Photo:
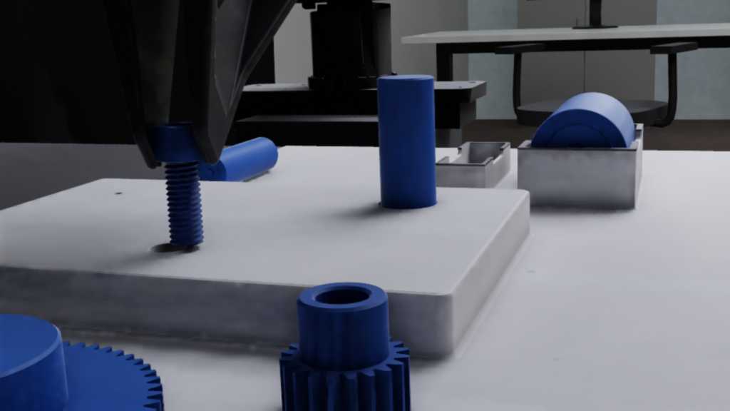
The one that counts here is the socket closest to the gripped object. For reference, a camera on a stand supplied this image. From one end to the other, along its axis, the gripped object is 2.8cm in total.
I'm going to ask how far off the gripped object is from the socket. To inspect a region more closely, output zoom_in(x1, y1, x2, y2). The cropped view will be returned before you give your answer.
zoom_in(110, 120, 280, 290)
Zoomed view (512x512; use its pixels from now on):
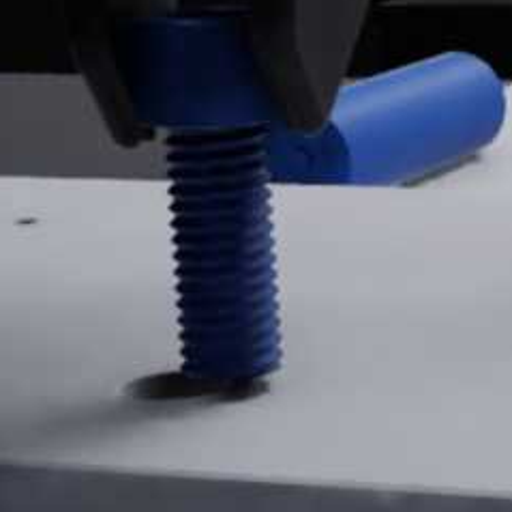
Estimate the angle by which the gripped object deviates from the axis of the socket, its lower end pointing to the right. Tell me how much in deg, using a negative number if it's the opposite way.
-0.5
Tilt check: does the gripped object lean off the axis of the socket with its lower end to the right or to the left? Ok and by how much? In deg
left, 0.5°
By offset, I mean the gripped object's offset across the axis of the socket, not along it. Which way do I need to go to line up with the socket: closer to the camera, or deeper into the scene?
Deeper into the scene.
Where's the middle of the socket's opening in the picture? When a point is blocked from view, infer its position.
(175, 383)
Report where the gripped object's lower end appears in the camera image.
(232, 369)
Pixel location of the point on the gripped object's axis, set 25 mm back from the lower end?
(210, 56)
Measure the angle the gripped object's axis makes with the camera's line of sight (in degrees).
76.8°
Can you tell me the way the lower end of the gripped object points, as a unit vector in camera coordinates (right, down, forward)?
[0.03, 0.98, 0.20]
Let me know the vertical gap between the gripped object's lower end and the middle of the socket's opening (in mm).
1.5 mm
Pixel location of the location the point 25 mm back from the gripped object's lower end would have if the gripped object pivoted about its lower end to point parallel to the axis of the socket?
(207, 56)
